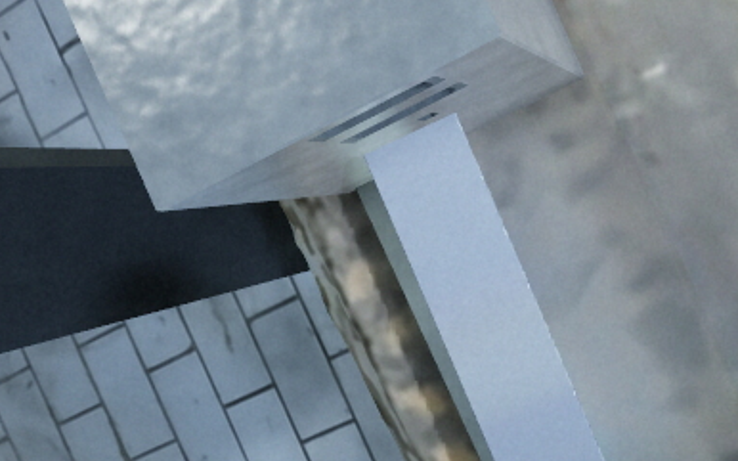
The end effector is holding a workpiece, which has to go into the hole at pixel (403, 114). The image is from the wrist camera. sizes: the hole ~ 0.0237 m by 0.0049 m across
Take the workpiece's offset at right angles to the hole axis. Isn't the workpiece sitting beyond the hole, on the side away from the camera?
No
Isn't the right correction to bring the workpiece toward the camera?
No
